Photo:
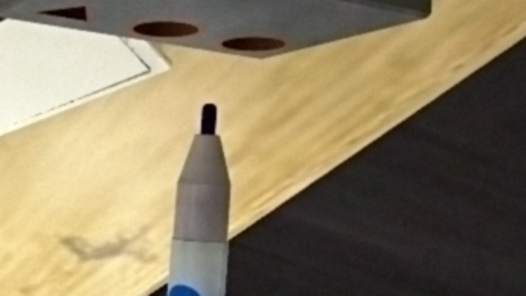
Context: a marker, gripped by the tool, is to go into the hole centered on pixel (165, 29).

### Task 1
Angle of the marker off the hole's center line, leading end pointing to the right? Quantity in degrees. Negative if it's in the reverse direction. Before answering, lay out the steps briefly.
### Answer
Leading end at [210, 103]
20 mm back along its center line: [201, 226]
If it were straight, that would be at [203, 226]
The difference has a component of 1.7 px to the left
At about 6.15 px/mm, that's 1.7 / 6.15 = 0.3 mm
Its back end leans asin(0.3 / 20) = 1° that way, so its leading end points to the right
Answer: 1
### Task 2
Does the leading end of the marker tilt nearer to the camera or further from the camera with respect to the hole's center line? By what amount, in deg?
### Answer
nearer, 6°
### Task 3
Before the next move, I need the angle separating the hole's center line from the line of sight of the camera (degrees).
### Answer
77°
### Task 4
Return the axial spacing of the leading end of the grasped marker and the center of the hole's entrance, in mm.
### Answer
11.7 mm
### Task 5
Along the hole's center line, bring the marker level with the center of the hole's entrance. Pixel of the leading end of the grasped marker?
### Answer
[214, 30]
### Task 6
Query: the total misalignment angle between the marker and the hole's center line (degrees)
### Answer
6°
